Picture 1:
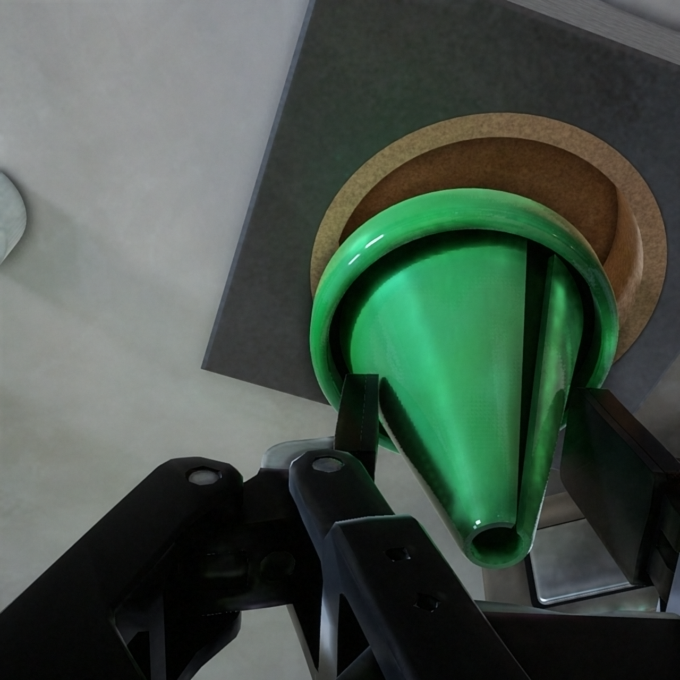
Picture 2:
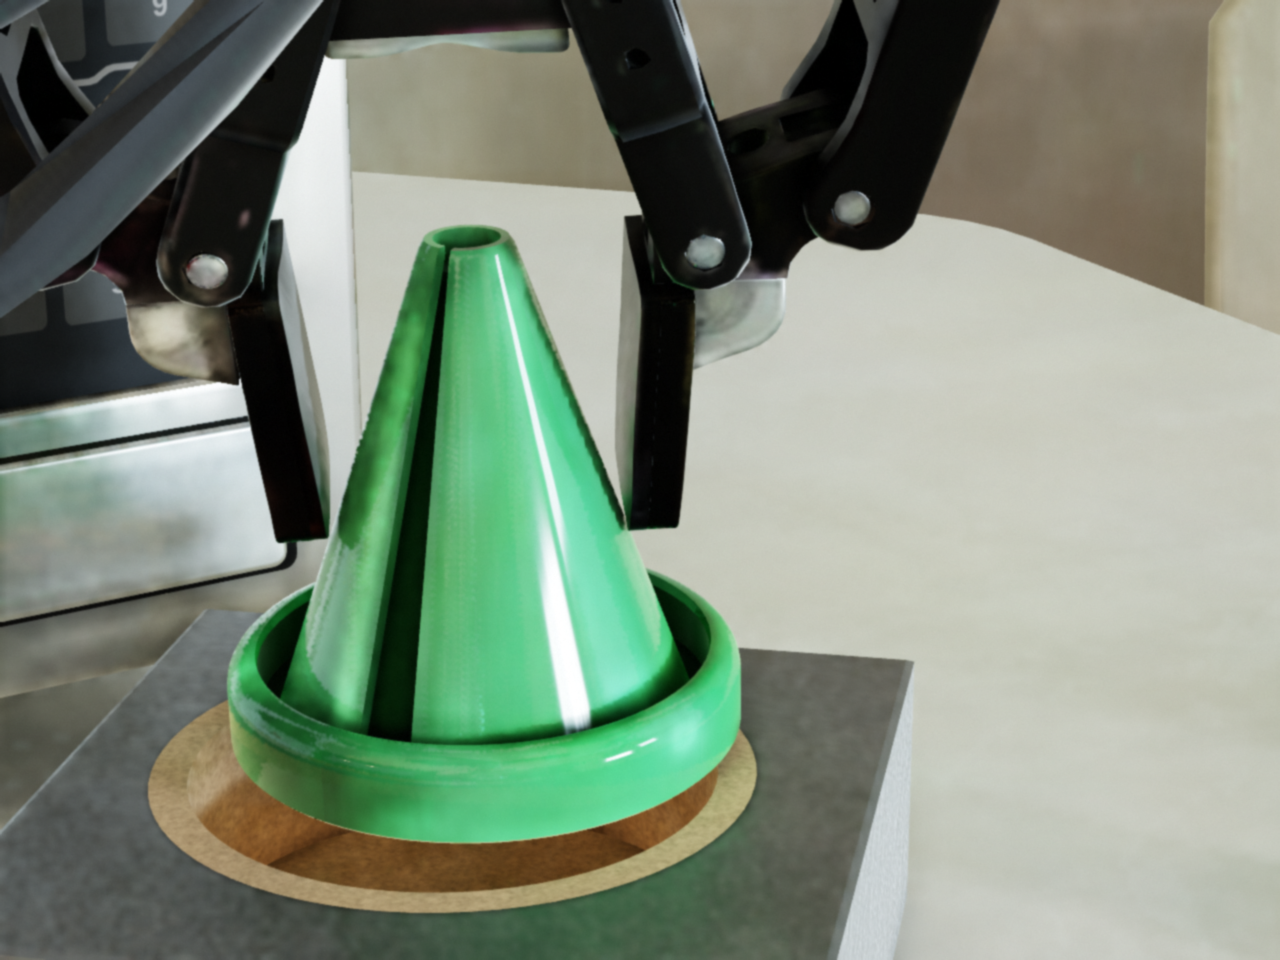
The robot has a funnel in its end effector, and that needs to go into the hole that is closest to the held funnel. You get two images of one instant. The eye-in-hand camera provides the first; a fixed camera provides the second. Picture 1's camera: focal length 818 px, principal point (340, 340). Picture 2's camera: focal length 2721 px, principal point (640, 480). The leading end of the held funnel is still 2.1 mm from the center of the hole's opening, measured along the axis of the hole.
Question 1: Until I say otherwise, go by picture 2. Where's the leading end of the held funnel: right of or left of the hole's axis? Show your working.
Leading end at (487, 718), hole at (454, 767)
Gap along the axis ≈ 2.1 mm
Pushed straight in, it lands at (487, 732)
Its miss has a component of 34.0 px right
Scale that way ≈ 7.36 px/mm
Offset = 34.0 / 7.36 = 4.6 mm
Answer: Right
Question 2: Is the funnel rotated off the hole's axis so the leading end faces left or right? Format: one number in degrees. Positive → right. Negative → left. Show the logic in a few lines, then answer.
Leading end at (487, 718)
50 mm back along its center line: (472, 376)
If it were straight, that would be at (478, 370)
The difference has a component of 6.2 px left
At about 7.63 px/mm, that's 6.2 / 7.63 = 0.8 mm
Its tail end leans asin(0.8 / 50) = 1° that way, so its leading end points right
Answer: 1
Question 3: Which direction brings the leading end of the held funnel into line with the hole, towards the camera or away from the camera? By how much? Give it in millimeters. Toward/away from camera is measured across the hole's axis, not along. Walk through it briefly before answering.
Picture 2: leading end at (487, 718), hole at (454, 767)
Picture 1: leading end at (458, 325), hole at (484, 282)
Let g be the gap along the axis, d the offset away from picture 2's camera, and s the offset to the right in picture 2
s ≈ 4.6 mm
In picture 2 it looks 6.6 mm out along the axis: 0.9 g + 0.43 d = 6.6
In picture 1 it looks 8.8 mm out along the axis: 0.54 g + 0.8 d - 0.25 s = 8.8
Solving: g = 2.1 mm, d = 11.1 mm
Answer: 11.1 mm towards
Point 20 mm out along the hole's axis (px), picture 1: (493, 333)
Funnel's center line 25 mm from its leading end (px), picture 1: (469, 388)
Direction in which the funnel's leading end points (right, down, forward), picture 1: [0.03, -0.55, 0.84]
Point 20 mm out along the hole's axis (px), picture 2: (450, 629)
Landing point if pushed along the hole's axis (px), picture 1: (458, 320)
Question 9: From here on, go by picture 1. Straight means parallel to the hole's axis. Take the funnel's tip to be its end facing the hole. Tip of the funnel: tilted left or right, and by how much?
Left by 2°
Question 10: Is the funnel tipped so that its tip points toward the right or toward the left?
Its tip points toward the left.
